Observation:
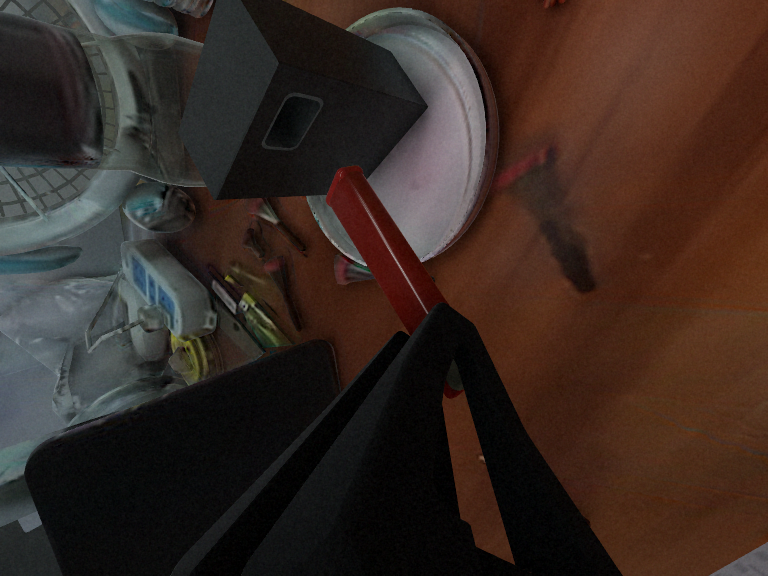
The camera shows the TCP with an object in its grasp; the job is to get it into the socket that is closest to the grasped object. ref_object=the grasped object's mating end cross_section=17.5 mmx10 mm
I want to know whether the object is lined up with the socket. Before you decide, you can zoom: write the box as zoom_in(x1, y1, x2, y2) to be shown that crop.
zoom_in(90, 0, 470, 380)
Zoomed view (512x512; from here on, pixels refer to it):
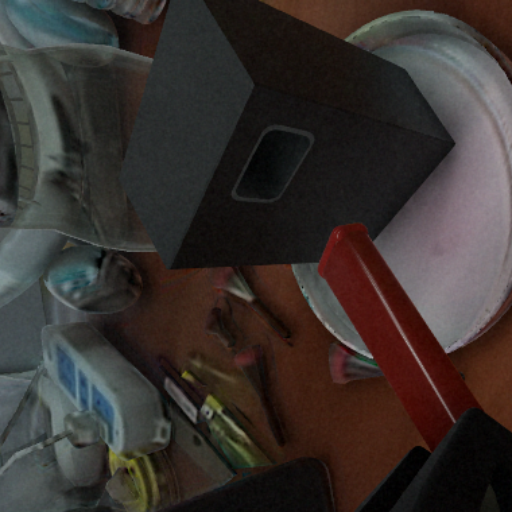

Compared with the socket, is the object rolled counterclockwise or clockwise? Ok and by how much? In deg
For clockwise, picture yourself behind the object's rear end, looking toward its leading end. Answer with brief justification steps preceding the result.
Across its leading end, its midline runs from (321, 247) to (352, 241)
Matched to the socket, that would run from (323, 244) to (350, 244)
So it's rolled about 14° counterclockwise
So: Counterclockwise, 14°

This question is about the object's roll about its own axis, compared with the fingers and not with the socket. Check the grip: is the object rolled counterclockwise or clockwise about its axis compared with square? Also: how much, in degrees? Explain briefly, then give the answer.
Across its leading end, its midline runs from (321, 247) to (352, 241)
Square in the fingers, that would run from (323, 243) to (350, 245)
So it's rolled about 16° counterclockwise
So: Counterclockwise, 16°

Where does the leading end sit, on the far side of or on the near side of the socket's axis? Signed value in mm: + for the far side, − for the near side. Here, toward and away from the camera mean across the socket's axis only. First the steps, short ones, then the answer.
Leading end at (337, 244), socket at (272, 167)
Gap along the axis ≈ 25.6 mm
Pushed straight in, it lands at (291, 168)
Its miss has a component of 10.5 px to the far side
Scale that way ≈ 2.53 px/mm
Offset = 10.5 / 2.53 = 4.2 mm
So: +4.2

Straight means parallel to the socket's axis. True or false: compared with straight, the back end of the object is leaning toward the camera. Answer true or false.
true

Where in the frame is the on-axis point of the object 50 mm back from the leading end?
(439, 404)

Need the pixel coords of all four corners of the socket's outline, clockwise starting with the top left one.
(267, 127), (314, 137), (276, 200), (232, 196)

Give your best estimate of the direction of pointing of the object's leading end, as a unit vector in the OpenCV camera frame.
[-0.52, -0.83, 0.20]

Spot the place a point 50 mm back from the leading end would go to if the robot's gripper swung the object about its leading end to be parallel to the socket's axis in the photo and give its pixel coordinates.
(436, 407)
